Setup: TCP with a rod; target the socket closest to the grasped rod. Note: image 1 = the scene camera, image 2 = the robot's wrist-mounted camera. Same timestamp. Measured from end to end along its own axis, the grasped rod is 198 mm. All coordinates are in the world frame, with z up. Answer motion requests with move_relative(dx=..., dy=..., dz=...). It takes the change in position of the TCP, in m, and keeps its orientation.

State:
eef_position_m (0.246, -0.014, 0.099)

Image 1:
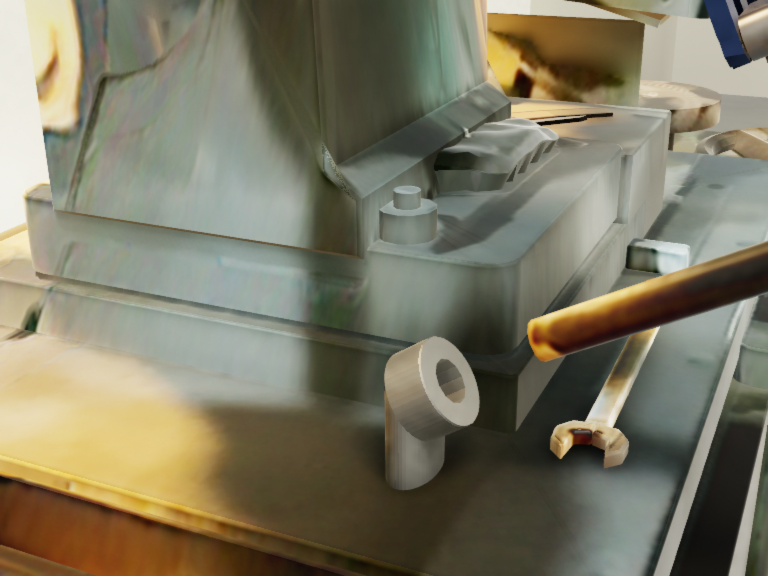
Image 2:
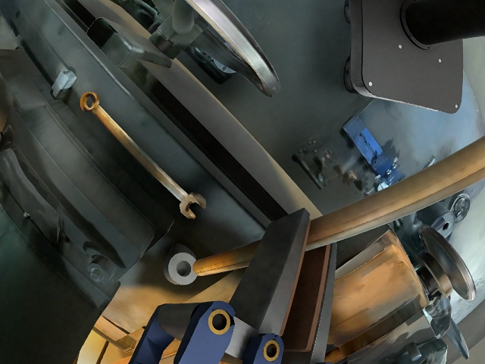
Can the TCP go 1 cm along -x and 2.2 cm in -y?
move_relative(dx=-0.010, dy=-0.022, dz=0.000)
